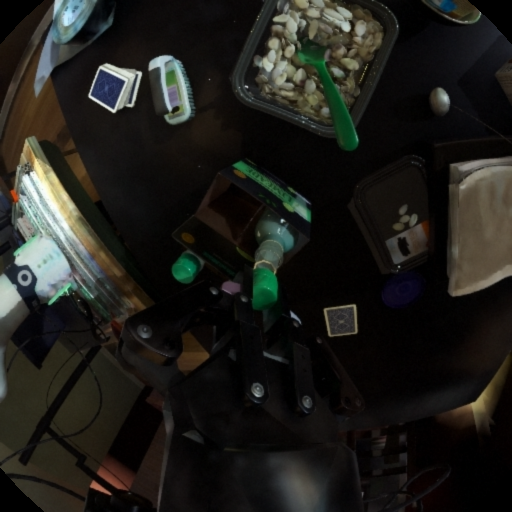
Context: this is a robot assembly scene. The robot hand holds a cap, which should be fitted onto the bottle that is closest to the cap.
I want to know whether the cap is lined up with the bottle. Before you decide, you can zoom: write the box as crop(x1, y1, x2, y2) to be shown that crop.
crop(210, 210, 310, 310)
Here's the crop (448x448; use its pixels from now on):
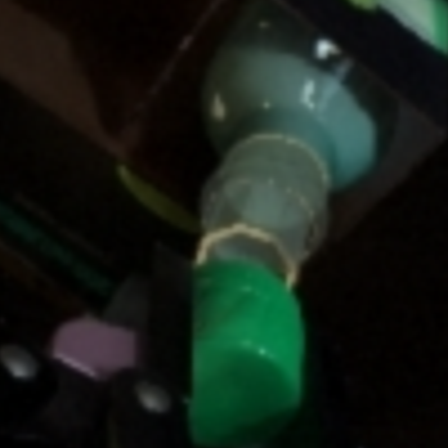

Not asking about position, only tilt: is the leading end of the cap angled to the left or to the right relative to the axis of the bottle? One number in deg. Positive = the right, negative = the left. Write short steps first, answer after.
Leading end at [228, 316]
10 mm back along its center line: [224, 357]
If it were straight, that would be at [215, 354]
The difference has a component of 9.7 px to the right
At about 6.19 px/mm, that's 9.7 / 6.19 = 1.6 mm
Its rear end leans asin(1.6 / 10) = 9° that way, so its leading end points to the left
Answer: -9

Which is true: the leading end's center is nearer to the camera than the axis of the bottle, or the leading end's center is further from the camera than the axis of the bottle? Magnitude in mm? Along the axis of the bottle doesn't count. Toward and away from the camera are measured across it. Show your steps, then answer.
Leading end at [228, 316], bottle at [245, 269]
Gap along the axis ≈ 21.3 mm
Pushed straight on, it lands at [251, 246]
Its miss has a component of 23.3 px nearer to the camera
Scale that way ≈ 4.28 px/mm
Offset = 23.3 / 4.28 = 5.4 mm
Answer: Nearer, 5.4 mm

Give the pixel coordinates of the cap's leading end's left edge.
[157, 300]
